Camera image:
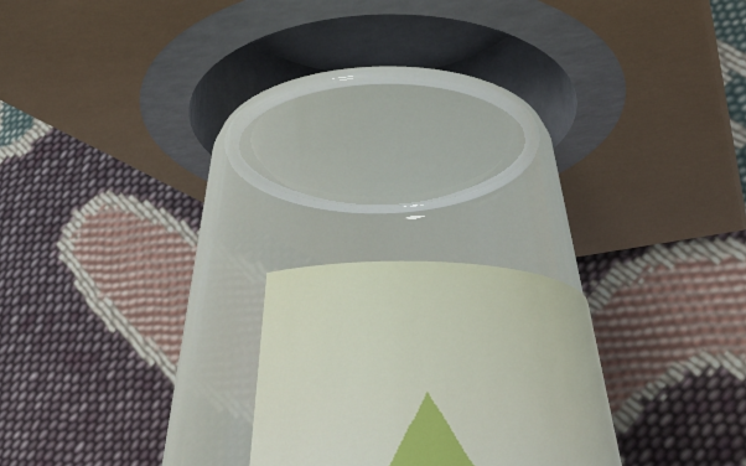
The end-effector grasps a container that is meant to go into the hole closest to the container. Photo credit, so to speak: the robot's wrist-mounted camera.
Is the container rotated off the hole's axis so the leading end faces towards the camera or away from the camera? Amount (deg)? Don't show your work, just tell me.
0°
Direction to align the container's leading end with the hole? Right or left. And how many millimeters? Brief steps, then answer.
Leading end at [376, 145], hole at [383, 129]
Gap along the axis ≈ -0.4 mm
Pushed straight in, it lands at [376, 147]
Its miss has a component of 7.3 px left
Scale that way ≈ 6.02 px/mm
Offset = 7.3 / 6.02 = 1.2 mm
So: right, 1.2 mm
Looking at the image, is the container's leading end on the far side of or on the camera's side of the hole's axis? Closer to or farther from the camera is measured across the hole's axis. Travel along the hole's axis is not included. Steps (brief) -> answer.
Leading end at [376, 145], hole at [383, 129]
Gap along the axis ≈ -0.4 mm
Pushed straight in, it lands at [376, 147]
Its miss has a component of 18.4 px away from the camera
Scale that way ≈ 2.75 px/mm
Offset = 18.4 / 2.75 = 6.7 mm
So: far side
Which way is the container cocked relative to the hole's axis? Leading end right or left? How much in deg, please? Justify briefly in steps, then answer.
Leading end at [376, 145]
50 mm back along its center line: [389, 447]
If it were straight, that would be at [383, 448]
The difference has a component of 6.0 px right
At about 6.7 px/mm, that's 6.0 / 6.7 = 0.9 mm
Its rear end leans asin(0.9 / 50) = 1° that way, so its leading end points left
So: left, 1°
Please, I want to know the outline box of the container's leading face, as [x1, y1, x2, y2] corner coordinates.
[218, 58, 534, 204]
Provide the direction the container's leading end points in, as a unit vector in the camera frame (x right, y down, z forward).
[-0.04, -0.94, 0.33]
